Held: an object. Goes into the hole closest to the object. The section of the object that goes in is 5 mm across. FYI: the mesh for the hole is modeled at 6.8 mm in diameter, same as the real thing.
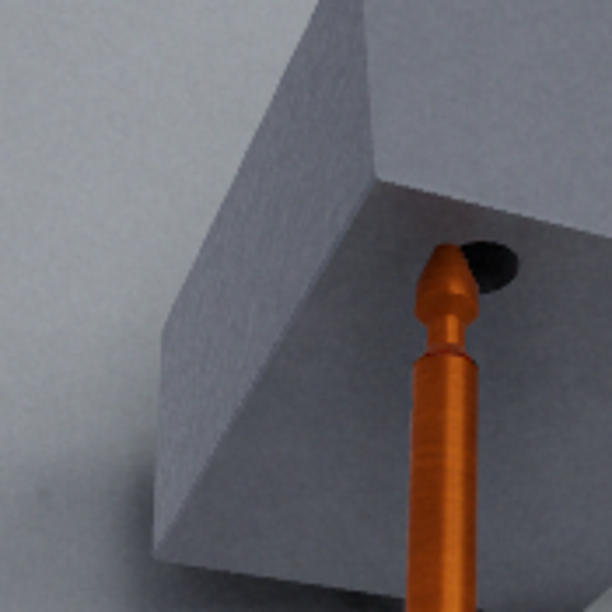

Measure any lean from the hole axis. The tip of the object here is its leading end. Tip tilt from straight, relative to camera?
3° toward the camera.
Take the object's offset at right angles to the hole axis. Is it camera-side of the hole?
Yes.
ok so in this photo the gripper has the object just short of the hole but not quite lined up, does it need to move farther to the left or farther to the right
farther to the right
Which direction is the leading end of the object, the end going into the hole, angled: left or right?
right
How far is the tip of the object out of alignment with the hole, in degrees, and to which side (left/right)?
6 degrees, right
